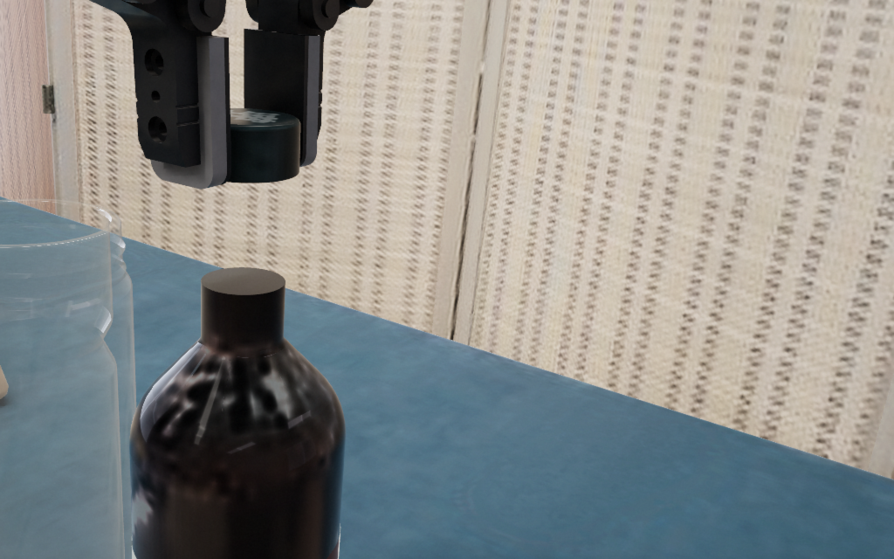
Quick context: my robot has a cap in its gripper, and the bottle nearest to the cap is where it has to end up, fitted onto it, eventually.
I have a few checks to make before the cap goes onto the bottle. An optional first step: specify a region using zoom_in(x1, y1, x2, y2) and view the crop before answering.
zoom_in(110, 50, 360, 300)
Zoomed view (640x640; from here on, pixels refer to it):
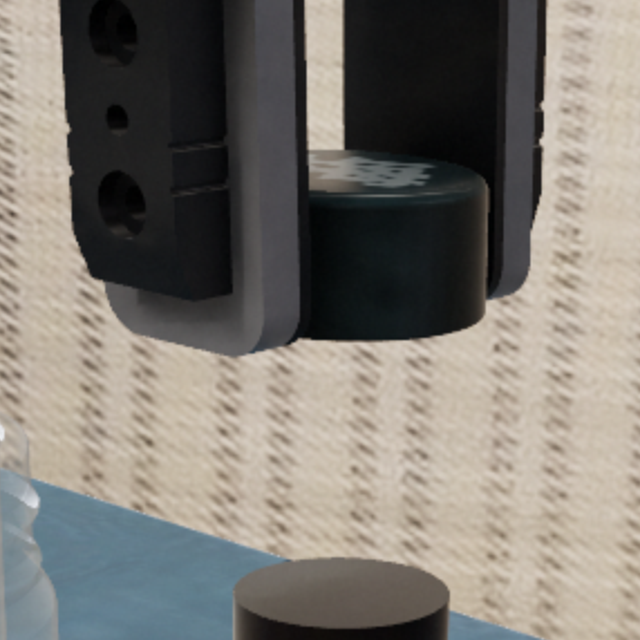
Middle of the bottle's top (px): [342, 591]
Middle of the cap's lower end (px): [345, 309]
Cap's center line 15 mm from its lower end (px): [345, 170]
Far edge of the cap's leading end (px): [346, 279]
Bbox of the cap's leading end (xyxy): [202, 279, 485, 342]
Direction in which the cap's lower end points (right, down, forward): [-0.08, 0.94, 0.34]
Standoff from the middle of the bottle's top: 33 mm
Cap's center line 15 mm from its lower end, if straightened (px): [347, 169]
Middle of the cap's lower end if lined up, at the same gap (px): [346, 305]
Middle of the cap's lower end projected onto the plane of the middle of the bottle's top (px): [342, 598]
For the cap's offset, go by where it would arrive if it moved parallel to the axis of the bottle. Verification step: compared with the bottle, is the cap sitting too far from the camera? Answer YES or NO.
NO
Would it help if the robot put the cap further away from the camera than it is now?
Yes
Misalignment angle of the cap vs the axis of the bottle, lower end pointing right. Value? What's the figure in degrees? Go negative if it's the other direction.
1
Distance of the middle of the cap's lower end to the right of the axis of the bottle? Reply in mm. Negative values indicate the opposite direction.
0
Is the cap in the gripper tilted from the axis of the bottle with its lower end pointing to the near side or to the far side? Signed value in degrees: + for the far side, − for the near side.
1
